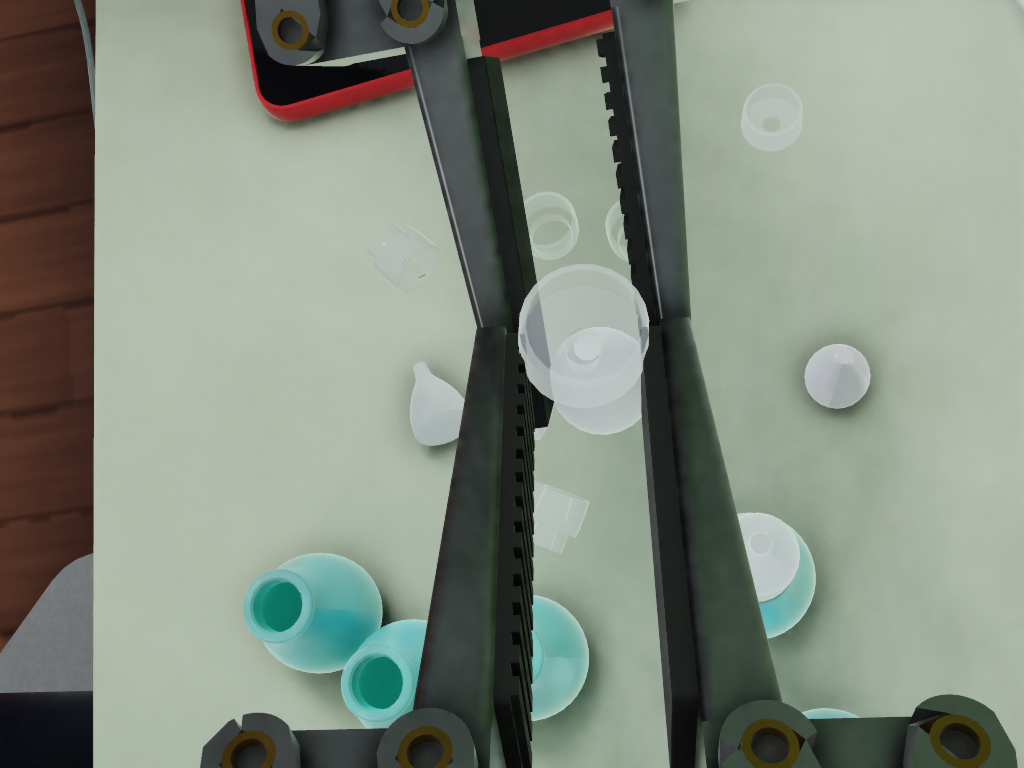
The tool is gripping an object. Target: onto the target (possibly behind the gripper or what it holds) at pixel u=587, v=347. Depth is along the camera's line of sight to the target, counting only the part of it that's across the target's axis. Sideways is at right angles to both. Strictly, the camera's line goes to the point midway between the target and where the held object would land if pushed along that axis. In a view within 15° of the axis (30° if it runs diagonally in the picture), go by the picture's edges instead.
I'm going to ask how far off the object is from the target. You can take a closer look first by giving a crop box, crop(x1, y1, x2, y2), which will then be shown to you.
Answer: crop(520, 310, 640, 430)
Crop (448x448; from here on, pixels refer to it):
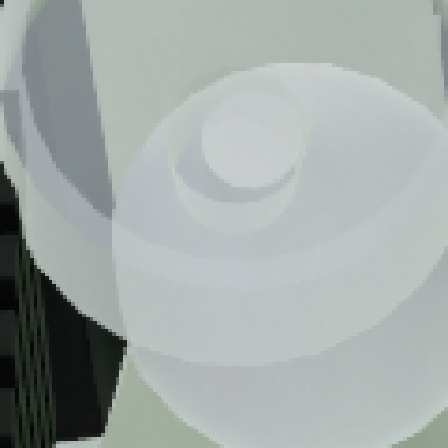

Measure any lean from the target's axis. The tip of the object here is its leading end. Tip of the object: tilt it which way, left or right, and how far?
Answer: 7° to the right

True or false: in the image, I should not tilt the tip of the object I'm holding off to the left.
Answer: True

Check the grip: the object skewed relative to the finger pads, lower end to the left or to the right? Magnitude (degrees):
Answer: left, 2 degrees

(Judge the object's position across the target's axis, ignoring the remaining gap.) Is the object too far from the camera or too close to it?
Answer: Too close to the camera, by 4 mm.
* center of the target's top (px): (252, 139)
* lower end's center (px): (235, 176)
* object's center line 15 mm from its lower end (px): (237, 68)
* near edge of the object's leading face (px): (258, 232)
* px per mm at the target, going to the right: 22.2
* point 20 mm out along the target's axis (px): (196, 3)
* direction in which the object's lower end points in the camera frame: [0.05, 0.26, 0.96]
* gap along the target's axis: 8 mm
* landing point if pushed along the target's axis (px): (256, 225)
